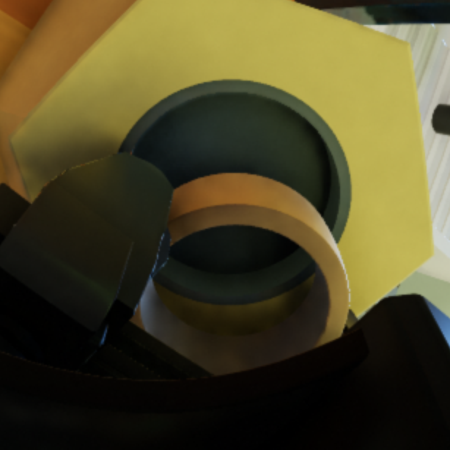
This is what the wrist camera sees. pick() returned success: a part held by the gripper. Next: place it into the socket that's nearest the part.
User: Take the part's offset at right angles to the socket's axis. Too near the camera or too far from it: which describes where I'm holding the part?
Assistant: Too far from it.

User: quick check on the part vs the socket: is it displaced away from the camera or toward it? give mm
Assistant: away from the camera, 13.4 mm

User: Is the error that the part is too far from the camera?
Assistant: Yes
